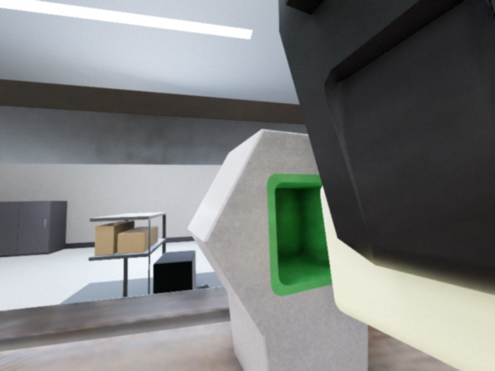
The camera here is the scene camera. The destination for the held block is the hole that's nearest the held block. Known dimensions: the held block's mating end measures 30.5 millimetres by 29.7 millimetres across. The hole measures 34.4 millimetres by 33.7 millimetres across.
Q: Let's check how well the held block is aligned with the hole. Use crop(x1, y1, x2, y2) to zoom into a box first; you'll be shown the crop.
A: crop(180, 111, 440, 371)
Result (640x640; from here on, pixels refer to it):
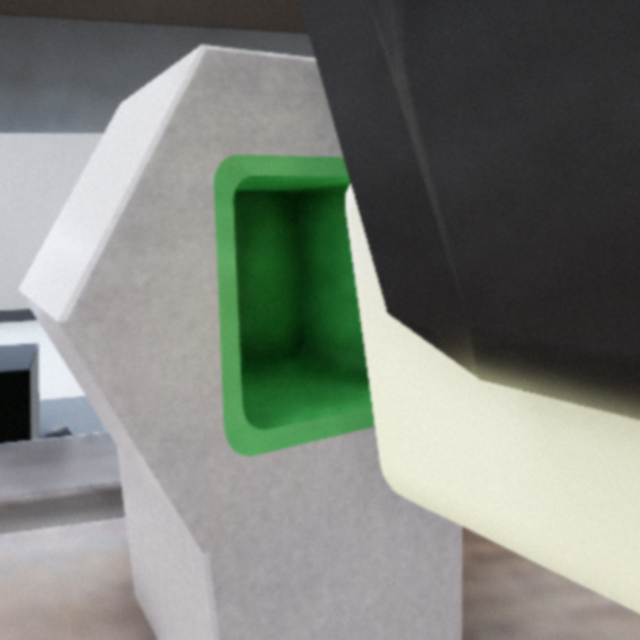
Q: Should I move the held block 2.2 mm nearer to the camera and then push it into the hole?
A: No. That move goes the wrong way. Swing the held block's back end 4 degrees toward the bottom of the picture, pivoting on its leading end. Move the held block 2.2 mm further from the camera. Then push it straight in.
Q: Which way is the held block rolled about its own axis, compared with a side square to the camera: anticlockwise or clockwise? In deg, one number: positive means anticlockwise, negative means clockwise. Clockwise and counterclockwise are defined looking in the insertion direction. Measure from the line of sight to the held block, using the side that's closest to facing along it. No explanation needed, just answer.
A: 10
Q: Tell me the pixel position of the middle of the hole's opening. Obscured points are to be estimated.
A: [336, 292]
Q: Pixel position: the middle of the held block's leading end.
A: [461, 312]
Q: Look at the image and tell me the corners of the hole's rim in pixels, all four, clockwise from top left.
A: [232, 175], [412, 176], [427, 394], [243, 435]
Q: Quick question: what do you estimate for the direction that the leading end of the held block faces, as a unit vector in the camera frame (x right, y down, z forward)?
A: [-0.40, 0.16, 0.90]
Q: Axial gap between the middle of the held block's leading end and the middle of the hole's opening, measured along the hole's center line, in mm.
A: 21.6 mm
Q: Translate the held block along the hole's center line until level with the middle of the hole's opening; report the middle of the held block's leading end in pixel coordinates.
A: [325, 290]
